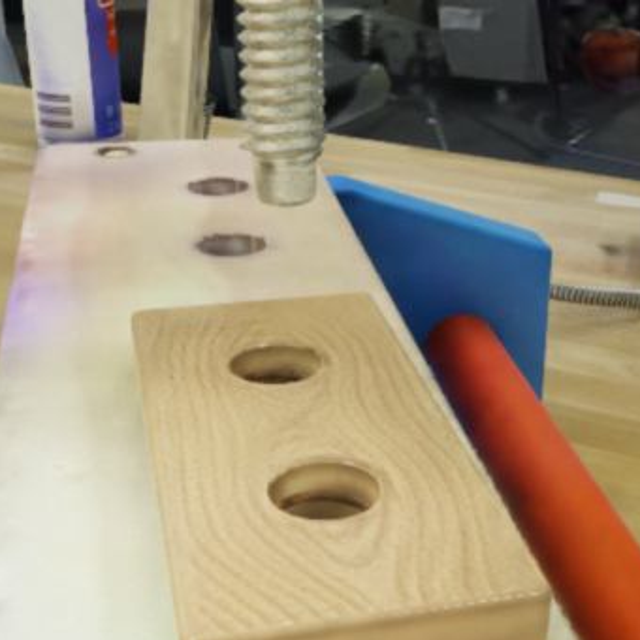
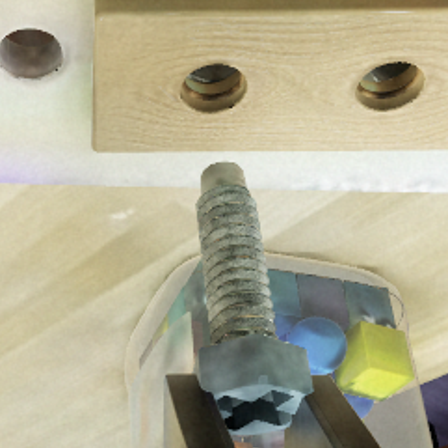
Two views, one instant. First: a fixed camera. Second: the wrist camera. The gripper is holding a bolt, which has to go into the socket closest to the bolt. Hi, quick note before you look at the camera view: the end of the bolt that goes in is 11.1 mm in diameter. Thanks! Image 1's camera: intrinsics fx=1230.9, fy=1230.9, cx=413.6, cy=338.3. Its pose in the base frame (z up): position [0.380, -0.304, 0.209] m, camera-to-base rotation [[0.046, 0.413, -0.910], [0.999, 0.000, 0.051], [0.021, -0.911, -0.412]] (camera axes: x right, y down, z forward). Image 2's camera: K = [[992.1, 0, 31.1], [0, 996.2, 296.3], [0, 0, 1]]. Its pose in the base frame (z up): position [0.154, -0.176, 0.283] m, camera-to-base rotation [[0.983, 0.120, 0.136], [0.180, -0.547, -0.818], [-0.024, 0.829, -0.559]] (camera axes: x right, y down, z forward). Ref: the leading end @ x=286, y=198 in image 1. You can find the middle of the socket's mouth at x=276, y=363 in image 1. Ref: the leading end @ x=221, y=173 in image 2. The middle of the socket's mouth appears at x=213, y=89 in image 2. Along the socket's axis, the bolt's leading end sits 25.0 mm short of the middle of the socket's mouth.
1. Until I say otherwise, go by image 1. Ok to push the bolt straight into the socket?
Not yet. Move the bolt 2.1 mm left and 1.0 mm towards the camera. Then slide it straight in.
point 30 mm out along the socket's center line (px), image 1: x=270, y=166
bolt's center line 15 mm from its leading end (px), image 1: x=282, y=93
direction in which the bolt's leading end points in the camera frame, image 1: [-0.01, 0.90, 0.43]
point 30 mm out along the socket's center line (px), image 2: x=225, y=201
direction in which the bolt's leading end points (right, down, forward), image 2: [0.00, -0.84, 0.55]
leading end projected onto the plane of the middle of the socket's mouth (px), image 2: x=211, y=81
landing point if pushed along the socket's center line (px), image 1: x=290, y=359

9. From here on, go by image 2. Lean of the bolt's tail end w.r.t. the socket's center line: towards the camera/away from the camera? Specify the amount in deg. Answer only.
1° away
